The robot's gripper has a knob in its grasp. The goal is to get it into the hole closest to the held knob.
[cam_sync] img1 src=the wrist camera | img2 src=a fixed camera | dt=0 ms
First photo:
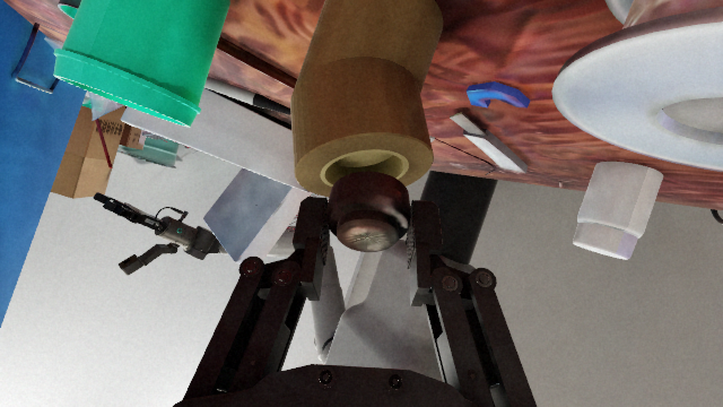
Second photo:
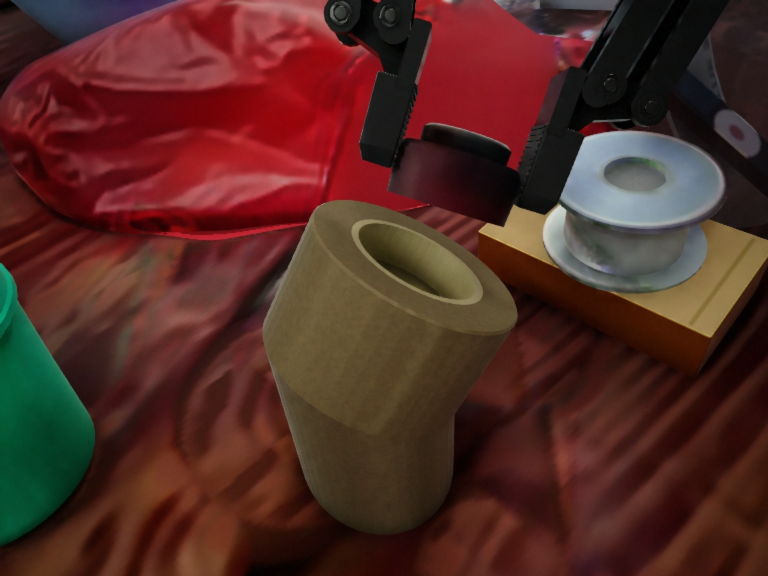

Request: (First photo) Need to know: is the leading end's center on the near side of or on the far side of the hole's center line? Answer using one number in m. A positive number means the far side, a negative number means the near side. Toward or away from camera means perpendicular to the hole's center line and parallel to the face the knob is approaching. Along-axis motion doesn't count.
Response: -0.0047

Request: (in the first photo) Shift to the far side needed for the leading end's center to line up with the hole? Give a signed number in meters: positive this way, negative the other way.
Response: 0.0047

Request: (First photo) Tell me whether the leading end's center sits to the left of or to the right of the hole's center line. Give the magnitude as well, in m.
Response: 0.0005 m right

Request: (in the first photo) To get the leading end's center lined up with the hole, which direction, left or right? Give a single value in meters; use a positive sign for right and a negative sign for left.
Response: -0.0005

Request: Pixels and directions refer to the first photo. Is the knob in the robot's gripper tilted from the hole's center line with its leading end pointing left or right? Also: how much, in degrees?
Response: 9° right

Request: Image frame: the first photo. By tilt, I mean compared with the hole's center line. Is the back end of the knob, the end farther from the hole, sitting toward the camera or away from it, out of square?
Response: Toward the camera

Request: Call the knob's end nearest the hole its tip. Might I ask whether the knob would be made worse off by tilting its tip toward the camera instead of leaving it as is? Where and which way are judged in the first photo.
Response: No

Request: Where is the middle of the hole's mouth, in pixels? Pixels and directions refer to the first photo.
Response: (364,172)

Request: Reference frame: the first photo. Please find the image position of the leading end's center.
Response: (369,197)

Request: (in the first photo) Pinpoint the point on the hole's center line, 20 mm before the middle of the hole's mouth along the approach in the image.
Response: (371,220)

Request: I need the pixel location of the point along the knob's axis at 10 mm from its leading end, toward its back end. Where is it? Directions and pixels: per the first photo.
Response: (368,220)

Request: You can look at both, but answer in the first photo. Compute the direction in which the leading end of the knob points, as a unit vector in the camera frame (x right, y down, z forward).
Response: [0.06, -0.81, 0.59]

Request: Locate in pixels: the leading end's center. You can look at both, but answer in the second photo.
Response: (444,208)

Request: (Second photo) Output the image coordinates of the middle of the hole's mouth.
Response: (418,259)

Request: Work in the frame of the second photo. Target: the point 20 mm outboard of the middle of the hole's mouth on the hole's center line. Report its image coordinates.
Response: (459,185)

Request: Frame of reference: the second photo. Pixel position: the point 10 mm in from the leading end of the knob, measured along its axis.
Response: (458,167)

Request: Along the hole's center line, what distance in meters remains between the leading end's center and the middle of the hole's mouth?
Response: 0.0125 m

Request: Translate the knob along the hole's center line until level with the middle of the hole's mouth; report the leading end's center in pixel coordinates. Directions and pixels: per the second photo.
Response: (420,252)

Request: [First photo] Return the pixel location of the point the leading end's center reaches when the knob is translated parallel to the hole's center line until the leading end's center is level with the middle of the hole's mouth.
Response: (365,166)

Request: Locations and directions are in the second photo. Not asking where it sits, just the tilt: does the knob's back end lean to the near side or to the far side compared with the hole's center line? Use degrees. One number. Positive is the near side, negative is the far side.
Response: -15
